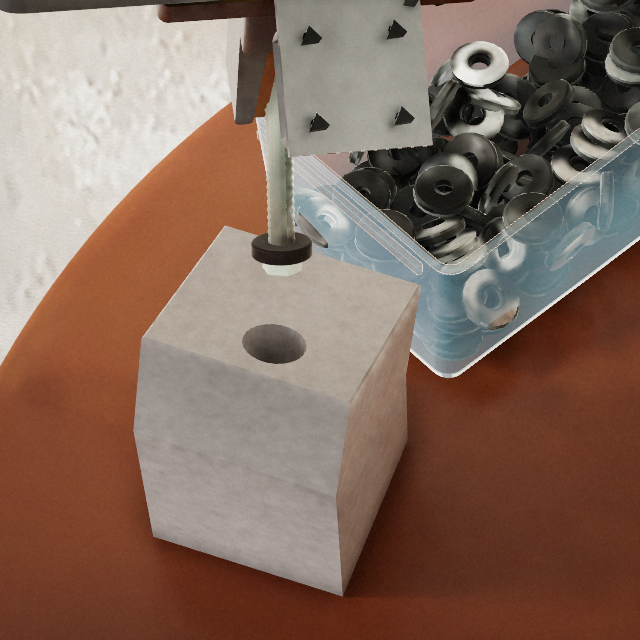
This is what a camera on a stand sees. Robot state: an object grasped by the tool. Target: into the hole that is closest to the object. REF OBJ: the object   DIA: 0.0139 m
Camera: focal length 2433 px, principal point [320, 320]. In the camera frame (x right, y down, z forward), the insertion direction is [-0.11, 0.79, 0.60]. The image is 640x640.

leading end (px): [282, 269]
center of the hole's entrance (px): [274, 343]
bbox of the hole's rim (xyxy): [241, 324, 306, 363]
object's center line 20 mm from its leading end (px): [280, 186]
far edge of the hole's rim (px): [276, 324]
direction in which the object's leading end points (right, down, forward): [0.02, 0.92, 0.39]
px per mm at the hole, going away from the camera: 2.6
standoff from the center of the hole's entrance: 27 mm
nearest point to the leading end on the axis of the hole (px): [286, 249]
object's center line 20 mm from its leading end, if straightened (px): [291, 196]
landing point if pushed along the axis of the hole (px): [270, 364]
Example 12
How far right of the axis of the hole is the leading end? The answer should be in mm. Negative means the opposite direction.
0
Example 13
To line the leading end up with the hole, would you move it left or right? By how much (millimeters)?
0 mm
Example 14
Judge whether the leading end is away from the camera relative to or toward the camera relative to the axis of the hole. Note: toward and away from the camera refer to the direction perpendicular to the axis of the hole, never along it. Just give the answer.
toward
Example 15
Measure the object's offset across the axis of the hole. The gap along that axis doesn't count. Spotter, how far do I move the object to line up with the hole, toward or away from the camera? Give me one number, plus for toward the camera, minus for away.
-8 mm
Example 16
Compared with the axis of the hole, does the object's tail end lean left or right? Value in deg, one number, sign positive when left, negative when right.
8
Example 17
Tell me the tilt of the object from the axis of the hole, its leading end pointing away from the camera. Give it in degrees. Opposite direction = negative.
-14
